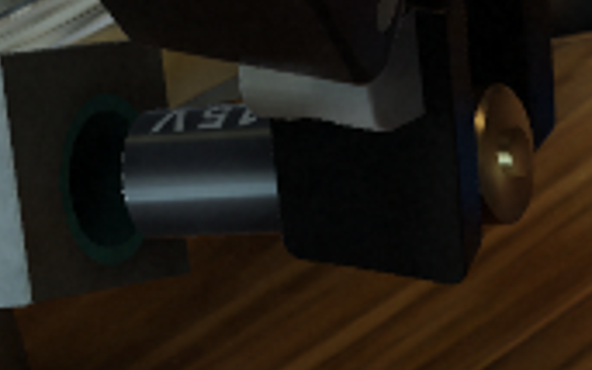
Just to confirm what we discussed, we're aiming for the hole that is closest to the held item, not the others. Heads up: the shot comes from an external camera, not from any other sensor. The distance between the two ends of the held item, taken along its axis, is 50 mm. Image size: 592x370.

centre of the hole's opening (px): (108, 178)
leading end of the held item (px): (146, 173)
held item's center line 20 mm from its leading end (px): (292, 164)
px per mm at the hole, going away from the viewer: 5.7
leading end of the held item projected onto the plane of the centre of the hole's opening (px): (106, 178)
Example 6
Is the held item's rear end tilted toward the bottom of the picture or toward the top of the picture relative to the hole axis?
down
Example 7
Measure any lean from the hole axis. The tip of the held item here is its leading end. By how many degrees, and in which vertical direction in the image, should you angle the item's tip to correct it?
2° down
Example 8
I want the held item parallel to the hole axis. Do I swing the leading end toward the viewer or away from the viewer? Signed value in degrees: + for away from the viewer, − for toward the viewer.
9
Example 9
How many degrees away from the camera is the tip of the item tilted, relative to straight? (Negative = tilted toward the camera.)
-9°
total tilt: 9°
